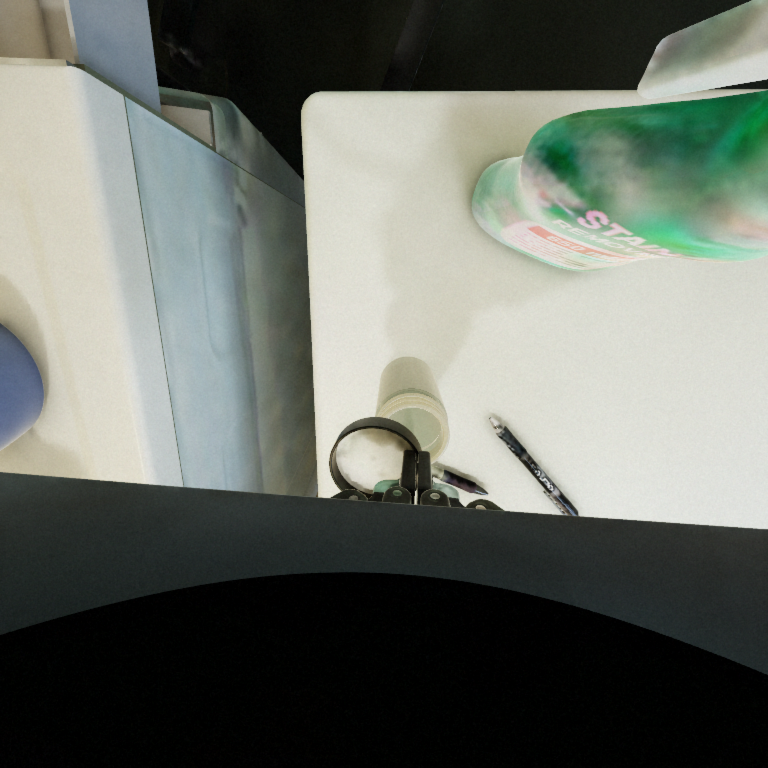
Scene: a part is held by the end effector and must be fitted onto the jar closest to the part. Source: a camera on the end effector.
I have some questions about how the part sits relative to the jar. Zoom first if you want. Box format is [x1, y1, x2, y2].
[210, 310, 470, 570]
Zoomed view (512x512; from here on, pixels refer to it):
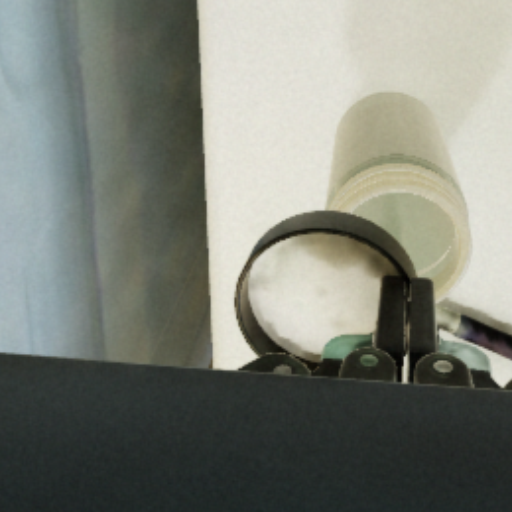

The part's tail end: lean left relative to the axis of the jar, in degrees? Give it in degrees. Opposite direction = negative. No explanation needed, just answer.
+4.6

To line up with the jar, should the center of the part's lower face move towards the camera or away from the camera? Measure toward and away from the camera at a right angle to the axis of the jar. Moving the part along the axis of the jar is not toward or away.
Towards

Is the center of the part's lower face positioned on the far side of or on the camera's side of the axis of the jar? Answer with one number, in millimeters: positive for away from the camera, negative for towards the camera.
+8

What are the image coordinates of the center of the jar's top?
(398, 251)

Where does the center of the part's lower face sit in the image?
(331, 288)

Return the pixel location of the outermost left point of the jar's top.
(325, 251)

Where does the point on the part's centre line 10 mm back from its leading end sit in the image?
(326, 306)

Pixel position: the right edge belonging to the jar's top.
(472, 250)

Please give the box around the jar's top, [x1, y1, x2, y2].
[326, 183, 472, 314]

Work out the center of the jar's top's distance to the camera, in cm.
21.9 cm

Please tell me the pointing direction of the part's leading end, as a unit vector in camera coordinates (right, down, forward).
[0.11, -0.31, 0.94]

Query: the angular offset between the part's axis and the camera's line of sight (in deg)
30.1 degrees

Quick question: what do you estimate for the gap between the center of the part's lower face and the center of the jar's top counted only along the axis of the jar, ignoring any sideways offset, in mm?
8 mm

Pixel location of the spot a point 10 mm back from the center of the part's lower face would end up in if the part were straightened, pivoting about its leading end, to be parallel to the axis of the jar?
(329, 306)

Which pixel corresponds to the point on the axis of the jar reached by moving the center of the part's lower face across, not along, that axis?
(400, 262)

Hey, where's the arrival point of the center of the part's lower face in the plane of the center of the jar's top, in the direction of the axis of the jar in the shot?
(332, 275)

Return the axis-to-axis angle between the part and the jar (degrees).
4.6 degrees
